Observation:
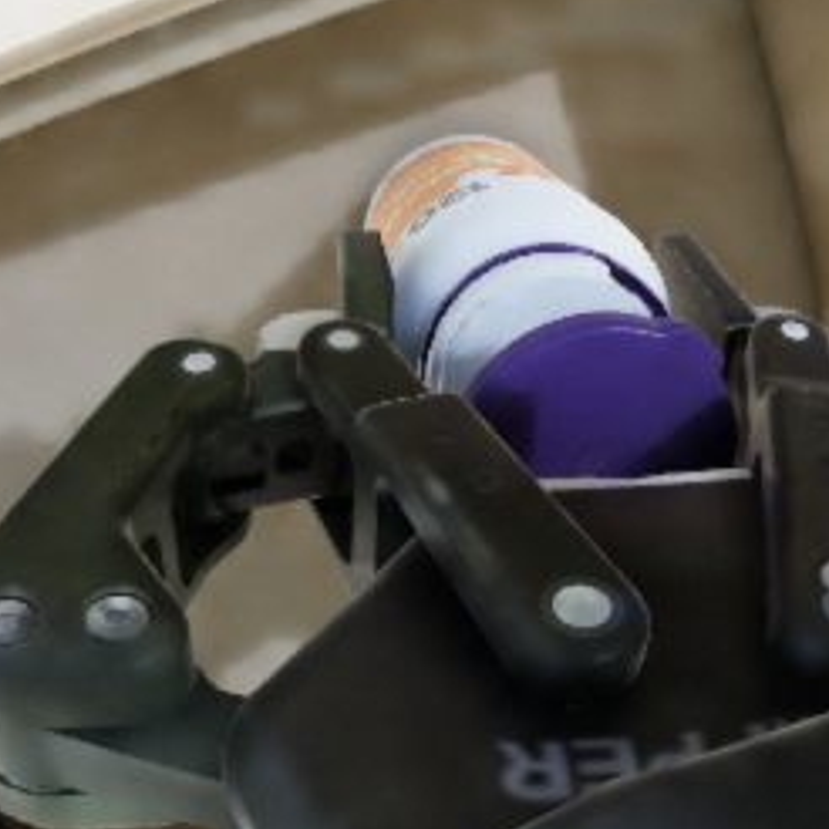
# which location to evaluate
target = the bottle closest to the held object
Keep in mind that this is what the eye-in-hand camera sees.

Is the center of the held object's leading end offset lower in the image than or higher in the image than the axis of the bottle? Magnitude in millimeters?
Lower, 1 mm
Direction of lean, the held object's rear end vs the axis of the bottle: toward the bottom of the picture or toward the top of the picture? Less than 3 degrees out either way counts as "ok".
ok
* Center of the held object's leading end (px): x=592, y=450
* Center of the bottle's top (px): x=558, y=389
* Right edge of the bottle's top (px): x=670, y=384
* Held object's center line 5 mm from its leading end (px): x=603, y=466
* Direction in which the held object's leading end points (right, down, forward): [-0.04, -0.17, 0.98]
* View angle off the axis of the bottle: 26 degrees
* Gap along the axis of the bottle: 20 mm
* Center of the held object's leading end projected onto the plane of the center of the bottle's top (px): x=557, y=393
